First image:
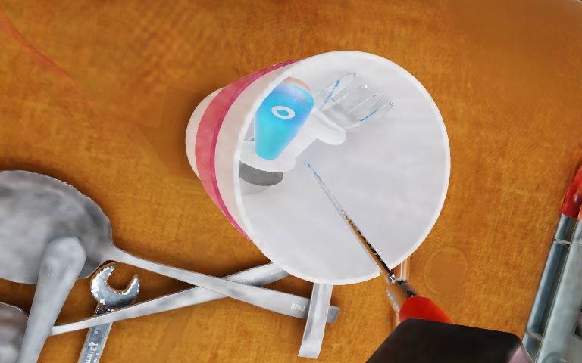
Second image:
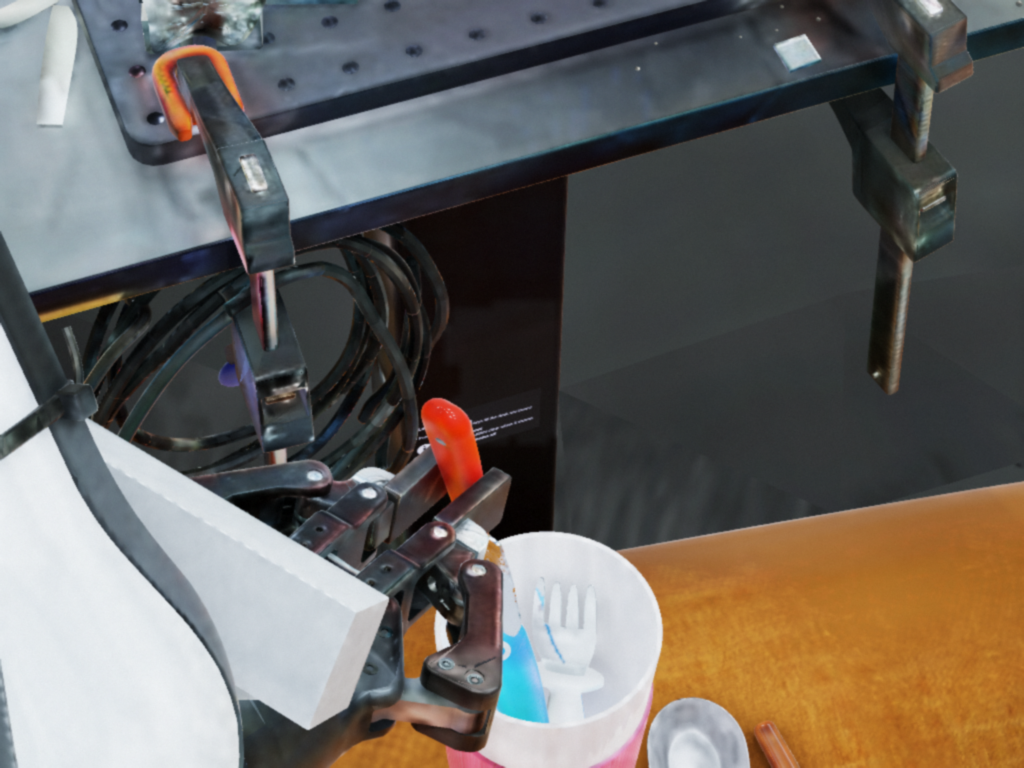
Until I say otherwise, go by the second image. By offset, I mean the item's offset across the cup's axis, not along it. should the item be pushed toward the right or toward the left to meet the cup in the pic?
toward the right

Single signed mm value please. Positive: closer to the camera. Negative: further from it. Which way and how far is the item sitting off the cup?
5.1

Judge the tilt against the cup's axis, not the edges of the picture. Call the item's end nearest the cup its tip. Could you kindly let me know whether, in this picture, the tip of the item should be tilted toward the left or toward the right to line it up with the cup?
The tip should be tilted toward the left.

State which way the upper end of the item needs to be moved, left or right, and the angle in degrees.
Right, 5.9 degrees

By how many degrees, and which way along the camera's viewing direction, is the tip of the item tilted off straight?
11.2° away from the camera

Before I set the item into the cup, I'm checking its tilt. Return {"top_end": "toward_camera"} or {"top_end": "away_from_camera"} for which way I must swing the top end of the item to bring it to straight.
{"top_end": "away_from_camera"}
